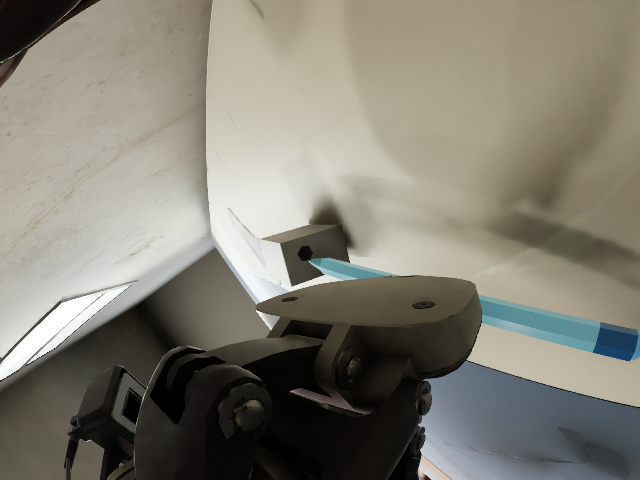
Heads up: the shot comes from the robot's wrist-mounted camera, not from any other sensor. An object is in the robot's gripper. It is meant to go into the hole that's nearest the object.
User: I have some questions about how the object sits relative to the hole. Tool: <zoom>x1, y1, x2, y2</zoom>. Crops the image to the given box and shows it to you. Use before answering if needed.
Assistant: <zoom>250, 210, 350, 310</zoom>
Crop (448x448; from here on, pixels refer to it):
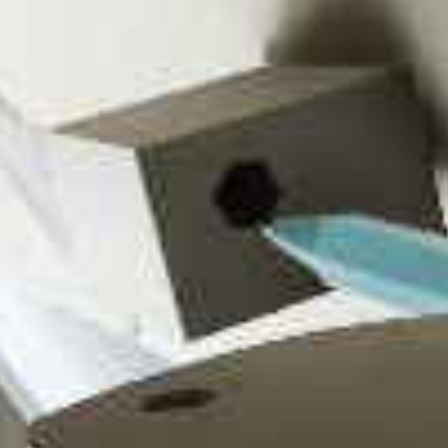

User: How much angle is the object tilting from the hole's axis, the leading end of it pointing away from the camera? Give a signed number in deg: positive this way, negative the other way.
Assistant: -12.5

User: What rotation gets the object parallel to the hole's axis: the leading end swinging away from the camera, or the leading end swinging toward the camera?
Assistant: Away

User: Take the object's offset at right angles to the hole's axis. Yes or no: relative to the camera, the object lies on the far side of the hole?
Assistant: No

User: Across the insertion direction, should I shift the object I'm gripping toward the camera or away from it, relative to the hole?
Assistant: I should shift it away from the camera.

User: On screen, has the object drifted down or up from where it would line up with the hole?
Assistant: Down

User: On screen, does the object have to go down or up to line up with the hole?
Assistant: Up
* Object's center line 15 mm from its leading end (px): (344, 250)
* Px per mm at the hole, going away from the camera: 7.6
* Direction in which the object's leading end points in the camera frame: [-0.59, -0.11, 0.80]
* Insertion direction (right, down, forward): [-0.41, -0.05, 0.91]
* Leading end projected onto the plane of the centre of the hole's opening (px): (227, 215)
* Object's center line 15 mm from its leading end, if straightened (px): (319, 242)
